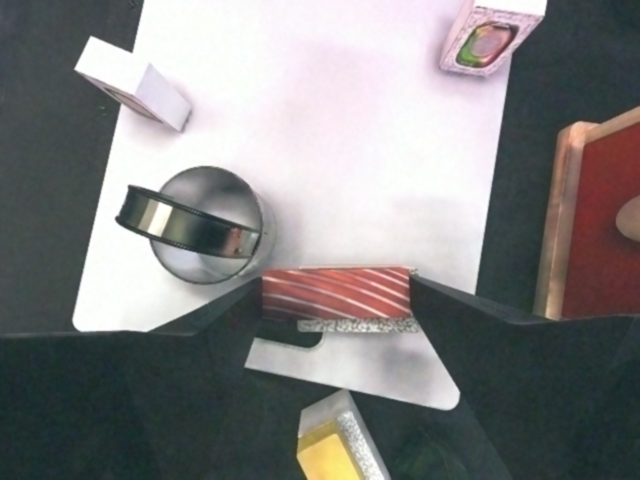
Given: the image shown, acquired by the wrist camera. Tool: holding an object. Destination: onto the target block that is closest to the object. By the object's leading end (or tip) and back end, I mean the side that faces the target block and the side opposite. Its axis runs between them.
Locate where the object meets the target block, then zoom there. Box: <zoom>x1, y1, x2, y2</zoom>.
<zoom>200, 130, 490, 420</zoom>
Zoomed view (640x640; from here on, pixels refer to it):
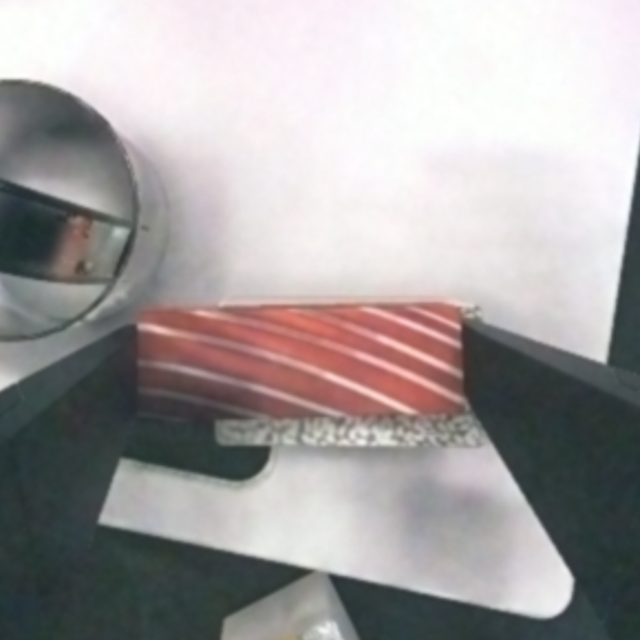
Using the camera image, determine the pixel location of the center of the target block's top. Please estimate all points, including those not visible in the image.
(348, 375)
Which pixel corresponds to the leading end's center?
(297, 353)
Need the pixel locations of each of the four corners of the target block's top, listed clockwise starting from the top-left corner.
(213, 303), (484, 303), (488, 450), (212, 447)
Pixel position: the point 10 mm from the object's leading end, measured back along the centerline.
(302, 361)
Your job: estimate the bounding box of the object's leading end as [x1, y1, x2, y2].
[146, 301, 445, 407]
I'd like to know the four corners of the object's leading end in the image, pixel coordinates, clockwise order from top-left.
(146, 306), (442, 301), (445, 399), (147, 407)
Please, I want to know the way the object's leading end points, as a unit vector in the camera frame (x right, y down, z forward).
[-0.05, 0.05, 1.00]
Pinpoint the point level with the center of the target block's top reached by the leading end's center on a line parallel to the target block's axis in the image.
(296, 348)
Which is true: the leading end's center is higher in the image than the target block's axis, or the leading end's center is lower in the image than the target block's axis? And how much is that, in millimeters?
higher, 6.8 mm
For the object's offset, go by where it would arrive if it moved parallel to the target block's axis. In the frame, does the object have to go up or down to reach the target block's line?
It has to go down in the frame.
